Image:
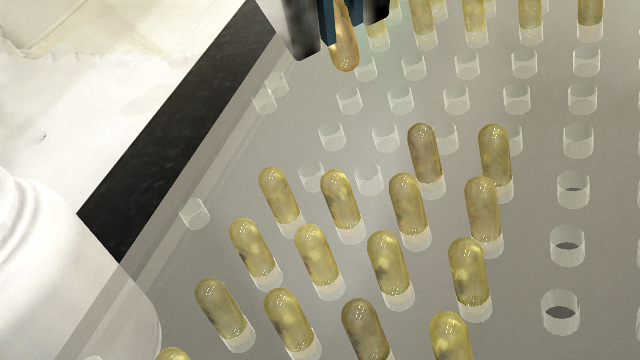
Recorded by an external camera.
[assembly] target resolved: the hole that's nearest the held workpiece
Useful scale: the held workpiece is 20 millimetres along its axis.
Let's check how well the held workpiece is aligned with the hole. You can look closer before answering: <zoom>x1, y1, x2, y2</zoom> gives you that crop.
<zoom>240, 0, 530, 290</zoom>
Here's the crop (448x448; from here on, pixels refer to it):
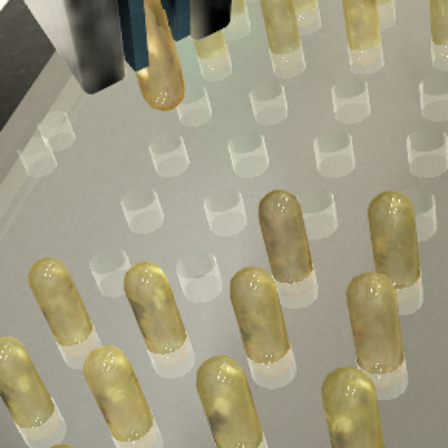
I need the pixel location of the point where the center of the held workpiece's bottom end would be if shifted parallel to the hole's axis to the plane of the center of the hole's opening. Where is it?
(209, 242)
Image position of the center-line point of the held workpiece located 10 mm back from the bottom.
(151, 48)
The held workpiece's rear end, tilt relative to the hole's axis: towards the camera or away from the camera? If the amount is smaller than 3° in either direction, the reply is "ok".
Towards
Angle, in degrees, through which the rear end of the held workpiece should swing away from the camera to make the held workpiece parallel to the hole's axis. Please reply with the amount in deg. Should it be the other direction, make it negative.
5
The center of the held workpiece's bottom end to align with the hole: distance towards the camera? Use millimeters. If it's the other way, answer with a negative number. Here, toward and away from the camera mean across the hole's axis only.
4.1
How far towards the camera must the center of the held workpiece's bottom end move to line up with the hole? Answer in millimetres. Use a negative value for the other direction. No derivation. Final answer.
4.1
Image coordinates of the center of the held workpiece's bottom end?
(168, 106)
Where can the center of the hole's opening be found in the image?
(195, 264)
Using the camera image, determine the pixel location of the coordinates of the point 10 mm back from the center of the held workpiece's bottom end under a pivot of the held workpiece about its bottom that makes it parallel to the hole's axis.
(150, 44)
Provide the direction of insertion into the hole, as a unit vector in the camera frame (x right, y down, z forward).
[0.28, 0.70, 0.65]
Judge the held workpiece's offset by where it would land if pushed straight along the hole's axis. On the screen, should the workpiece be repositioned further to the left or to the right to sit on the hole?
It should be repositioned further to the left.
